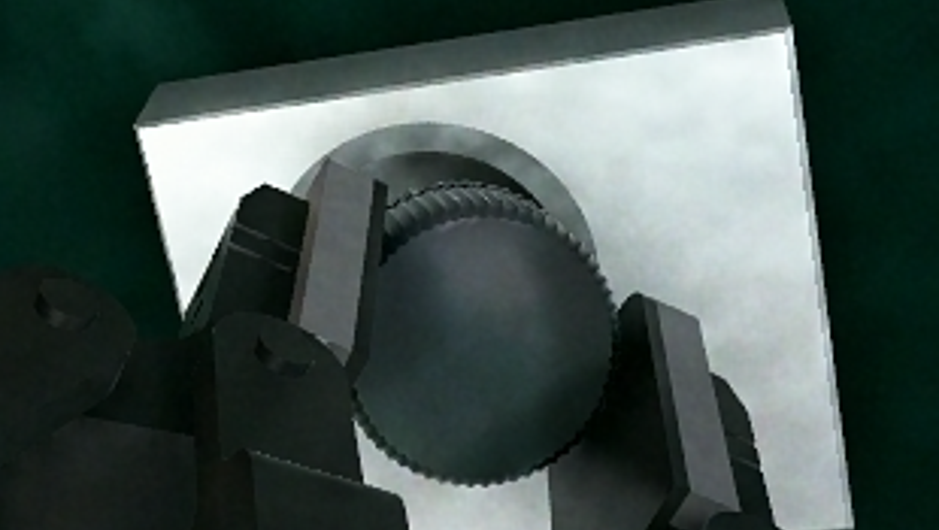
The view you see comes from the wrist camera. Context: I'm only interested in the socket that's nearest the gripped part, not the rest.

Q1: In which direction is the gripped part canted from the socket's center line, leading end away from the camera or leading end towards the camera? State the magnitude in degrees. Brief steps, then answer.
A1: Leading end at (456, 317)
10 mm back along its center line: (470, 335)
If it were straight, that would be at (450, 360)
The difference has a component of 24.9 px towards the camera
At about 8.67 px/mm, that's 24.9 / 8.67 = 2.9 mm
Its back end leans asin(2.9 / 10) = 17° that way, so its leading end points away from the camera
=> 17 degrees away
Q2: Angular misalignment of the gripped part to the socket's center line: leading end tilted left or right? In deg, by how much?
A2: 10 degrees left
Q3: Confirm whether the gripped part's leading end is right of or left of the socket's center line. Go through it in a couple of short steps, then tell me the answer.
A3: Leading end at (456, 317), socket at (431, 278)
Gap along the axis ≈ 9.7 mm
Pushed straight in, it lands at (460, 279)
Its miss has a component of 29.7 px right
Scale that way ≈ 8.89 px/mm
Offset = 29.7 / 8.89 = 3.3 mm
=> Right
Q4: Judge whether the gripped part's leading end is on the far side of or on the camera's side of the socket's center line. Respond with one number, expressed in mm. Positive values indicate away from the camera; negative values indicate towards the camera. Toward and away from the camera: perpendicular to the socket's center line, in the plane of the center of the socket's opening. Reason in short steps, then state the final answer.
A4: Leading end at (456, 317), socket at (431, 278)
Gap along the axis ≈ 9.7 mm
Pushed straight in, it lands at (460, 279)
Its miss has a component of 3.4 px towards the camera
Scale that way ≈ 8.06 px/mm
Offset = 3.4 / 8.06 = 0.4 mm
=> -0.4
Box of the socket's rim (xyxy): [295, 151, 567, 399]
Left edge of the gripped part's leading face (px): (319, 301)
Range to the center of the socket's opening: 22.6 cm
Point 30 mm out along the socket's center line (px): (411, 407)
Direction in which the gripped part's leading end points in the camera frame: [-0.12, -0.10, 0.99]
